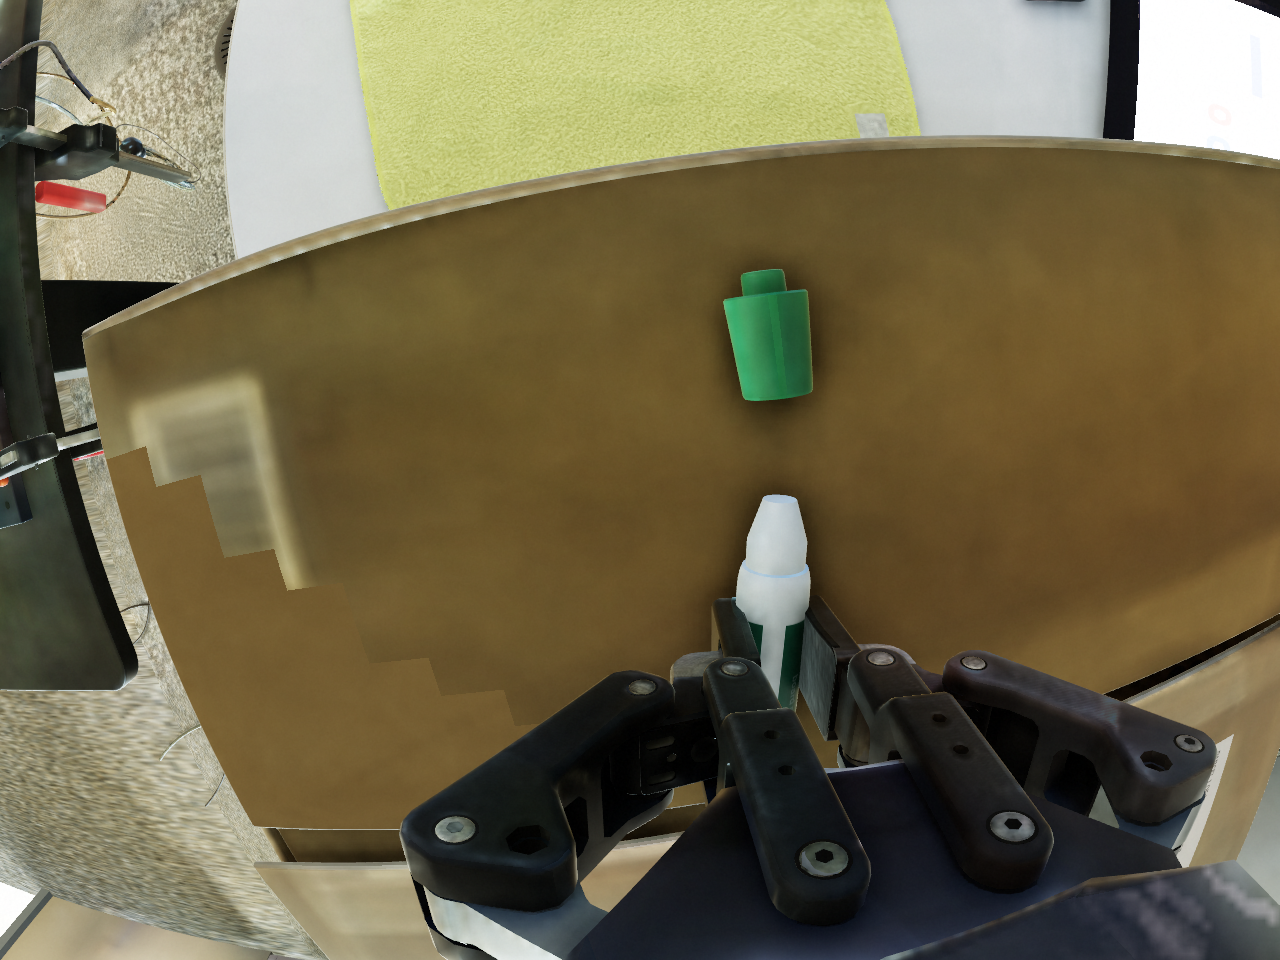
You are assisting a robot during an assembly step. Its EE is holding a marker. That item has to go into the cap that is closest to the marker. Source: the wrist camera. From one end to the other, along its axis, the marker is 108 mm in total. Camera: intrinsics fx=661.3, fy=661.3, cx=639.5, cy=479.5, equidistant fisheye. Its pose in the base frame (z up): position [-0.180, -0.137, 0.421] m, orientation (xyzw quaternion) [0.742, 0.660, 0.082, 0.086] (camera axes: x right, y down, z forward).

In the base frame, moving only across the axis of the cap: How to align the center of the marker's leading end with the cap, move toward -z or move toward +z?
-z
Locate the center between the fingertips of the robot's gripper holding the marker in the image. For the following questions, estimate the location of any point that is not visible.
(764, 631)
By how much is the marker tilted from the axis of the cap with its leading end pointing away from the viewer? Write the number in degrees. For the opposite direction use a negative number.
2.2
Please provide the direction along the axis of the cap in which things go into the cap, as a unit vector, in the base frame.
[-1.00, -0.04, 0.00]
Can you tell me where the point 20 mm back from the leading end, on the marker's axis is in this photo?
(774, 579)
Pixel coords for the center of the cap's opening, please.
(778, 394)
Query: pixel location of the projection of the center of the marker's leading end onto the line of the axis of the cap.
(788, 495)
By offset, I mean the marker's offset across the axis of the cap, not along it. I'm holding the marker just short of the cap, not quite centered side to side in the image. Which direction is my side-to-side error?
Leftward.
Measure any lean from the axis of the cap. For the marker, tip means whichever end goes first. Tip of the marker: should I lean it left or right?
Left.
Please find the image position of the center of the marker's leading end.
(780, 498)
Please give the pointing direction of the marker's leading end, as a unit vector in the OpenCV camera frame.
[0.01, -0.97, -0.23]
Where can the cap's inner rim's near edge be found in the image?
(778, 398)
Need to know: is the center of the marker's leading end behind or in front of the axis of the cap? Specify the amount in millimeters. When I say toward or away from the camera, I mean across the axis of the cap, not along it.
In front, 2 mm
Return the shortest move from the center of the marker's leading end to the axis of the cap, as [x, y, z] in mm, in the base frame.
[-0.1, 2.6, -2.0]
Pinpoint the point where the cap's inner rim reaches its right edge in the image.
(809, 390)
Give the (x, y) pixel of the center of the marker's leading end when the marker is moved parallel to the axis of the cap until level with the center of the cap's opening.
(768, 396)
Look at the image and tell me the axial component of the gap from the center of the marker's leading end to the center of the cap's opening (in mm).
24 mm
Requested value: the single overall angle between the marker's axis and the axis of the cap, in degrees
9.3°
